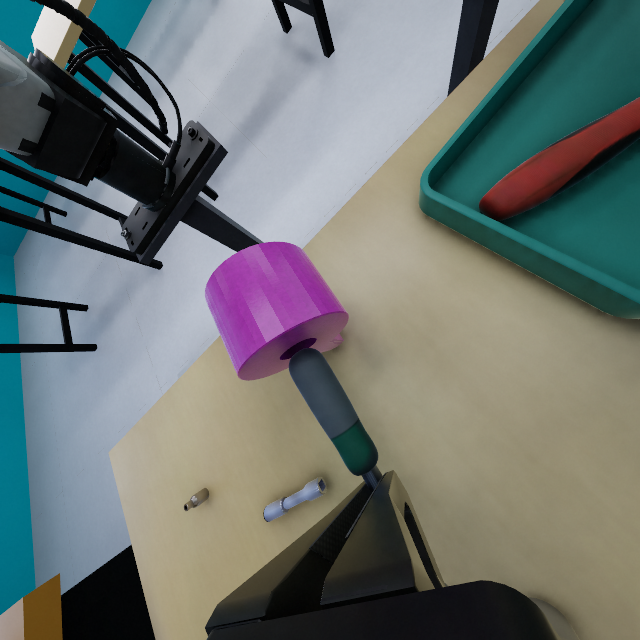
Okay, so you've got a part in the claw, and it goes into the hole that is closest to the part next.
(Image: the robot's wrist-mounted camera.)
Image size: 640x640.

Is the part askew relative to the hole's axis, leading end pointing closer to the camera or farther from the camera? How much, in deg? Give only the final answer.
Closer, 0.8°

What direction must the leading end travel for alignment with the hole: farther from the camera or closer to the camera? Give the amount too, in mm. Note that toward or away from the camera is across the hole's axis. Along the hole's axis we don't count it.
Hard to tell from this view: probably between 1.0 mm closer and 10.0 mm farther. I'd look again from closer, or from another side.

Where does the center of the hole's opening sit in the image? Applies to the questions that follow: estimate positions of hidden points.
[298, 349]

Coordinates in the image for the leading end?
[299, 351]

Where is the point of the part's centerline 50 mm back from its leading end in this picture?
[345, 431]

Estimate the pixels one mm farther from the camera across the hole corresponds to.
0.4

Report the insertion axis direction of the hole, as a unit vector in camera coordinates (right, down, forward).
[-0.51, -0.80, 0.32]

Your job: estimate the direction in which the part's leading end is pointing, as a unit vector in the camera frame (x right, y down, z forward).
[-0.52, -0.80, 0.30]

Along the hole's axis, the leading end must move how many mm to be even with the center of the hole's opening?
2.1 mm

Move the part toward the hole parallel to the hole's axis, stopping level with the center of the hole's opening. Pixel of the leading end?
[297, 348]
